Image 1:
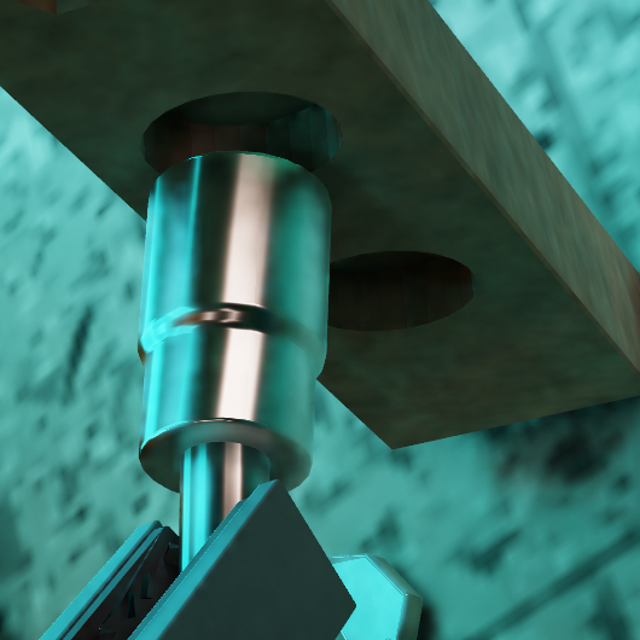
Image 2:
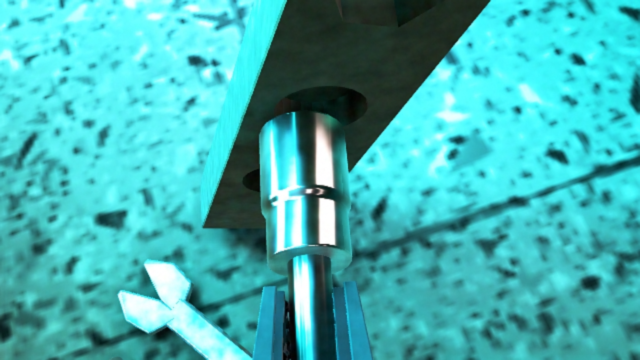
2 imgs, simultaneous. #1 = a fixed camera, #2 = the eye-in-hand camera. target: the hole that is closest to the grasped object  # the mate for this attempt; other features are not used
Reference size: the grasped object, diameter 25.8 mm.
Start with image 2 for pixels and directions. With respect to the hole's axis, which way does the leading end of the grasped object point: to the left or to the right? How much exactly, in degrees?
1° right
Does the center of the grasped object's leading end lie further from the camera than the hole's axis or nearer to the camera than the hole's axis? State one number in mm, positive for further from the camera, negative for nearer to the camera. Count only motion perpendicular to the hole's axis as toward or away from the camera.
6.6
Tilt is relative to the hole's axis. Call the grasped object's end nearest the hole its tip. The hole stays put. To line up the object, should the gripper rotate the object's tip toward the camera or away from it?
Rotate the tip 8° toward the camera.
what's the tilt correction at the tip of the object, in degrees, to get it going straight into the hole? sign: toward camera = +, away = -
+8°
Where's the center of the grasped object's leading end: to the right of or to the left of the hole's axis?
Left
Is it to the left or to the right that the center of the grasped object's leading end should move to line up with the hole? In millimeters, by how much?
6.5 mm right
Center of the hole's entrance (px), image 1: (241, 141)
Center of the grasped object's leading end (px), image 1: (240, 199)
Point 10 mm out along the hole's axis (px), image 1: (245, 205)
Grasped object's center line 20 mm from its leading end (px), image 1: (233, 321)
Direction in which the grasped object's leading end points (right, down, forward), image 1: [0.06, -0.82, 0.57]
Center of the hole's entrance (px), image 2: (321, 110)
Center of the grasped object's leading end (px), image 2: (301, 134)
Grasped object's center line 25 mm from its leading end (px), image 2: (306, 207)
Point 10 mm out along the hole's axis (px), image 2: (324, 140)
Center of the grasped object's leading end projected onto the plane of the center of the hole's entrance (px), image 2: (300, 122)
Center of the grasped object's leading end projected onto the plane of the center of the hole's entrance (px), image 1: (238, 173)
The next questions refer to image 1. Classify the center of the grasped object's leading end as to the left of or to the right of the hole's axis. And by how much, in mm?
0.7 mm left
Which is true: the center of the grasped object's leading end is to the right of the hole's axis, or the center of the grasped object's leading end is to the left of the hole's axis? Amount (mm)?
0.7 mm left
